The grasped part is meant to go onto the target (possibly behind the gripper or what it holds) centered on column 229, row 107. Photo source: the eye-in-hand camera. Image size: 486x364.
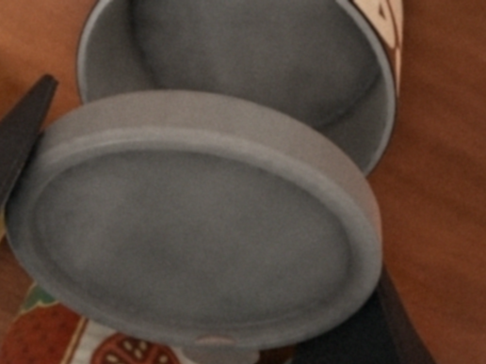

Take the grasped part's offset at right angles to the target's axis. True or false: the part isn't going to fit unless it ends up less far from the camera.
True
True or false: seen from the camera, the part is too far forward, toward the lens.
False
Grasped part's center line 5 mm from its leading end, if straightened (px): (188, 243)
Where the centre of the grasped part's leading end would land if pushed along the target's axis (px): (219, 154)
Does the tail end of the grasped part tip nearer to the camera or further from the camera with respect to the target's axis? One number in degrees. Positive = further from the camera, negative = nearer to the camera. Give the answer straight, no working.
6
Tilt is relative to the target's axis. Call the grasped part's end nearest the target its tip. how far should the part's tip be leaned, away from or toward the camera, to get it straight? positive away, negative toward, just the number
+6°
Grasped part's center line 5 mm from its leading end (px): (191, 246)
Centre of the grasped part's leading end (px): (195, 224)
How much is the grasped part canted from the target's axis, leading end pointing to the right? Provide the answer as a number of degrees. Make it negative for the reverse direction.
-7
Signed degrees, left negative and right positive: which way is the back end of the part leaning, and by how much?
+7°
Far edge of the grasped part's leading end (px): (164, 307)
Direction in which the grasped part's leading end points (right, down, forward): [0.13, -0.79, 0.59]
